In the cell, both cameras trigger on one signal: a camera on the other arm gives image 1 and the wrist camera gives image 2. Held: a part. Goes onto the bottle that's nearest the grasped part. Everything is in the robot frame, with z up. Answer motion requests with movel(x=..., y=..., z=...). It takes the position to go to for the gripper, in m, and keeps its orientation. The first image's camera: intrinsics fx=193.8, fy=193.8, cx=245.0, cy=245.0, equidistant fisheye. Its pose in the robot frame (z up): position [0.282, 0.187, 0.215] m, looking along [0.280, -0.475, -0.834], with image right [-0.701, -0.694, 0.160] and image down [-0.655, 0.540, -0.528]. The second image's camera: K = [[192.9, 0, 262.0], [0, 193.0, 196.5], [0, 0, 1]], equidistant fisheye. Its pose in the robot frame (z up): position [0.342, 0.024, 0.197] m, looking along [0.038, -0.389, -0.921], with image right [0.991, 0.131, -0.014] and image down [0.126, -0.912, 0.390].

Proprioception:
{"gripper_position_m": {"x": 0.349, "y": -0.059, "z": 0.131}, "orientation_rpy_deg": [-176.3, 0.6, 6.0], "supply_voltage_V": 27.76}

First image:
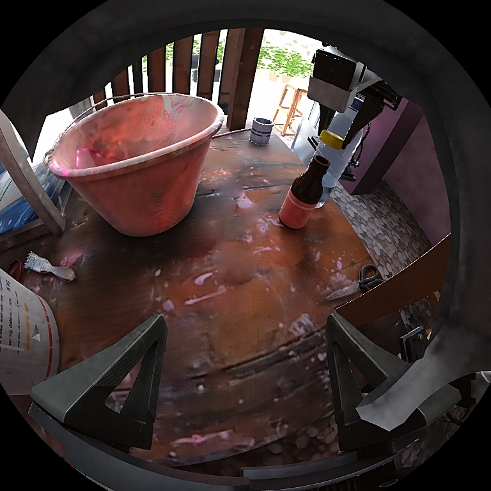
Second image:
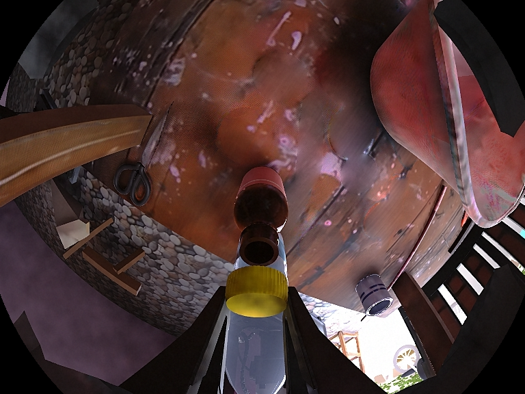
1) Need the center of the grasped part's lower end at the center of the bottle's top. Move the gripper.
movel(x=0.349, y=-0.061, z=0.104)
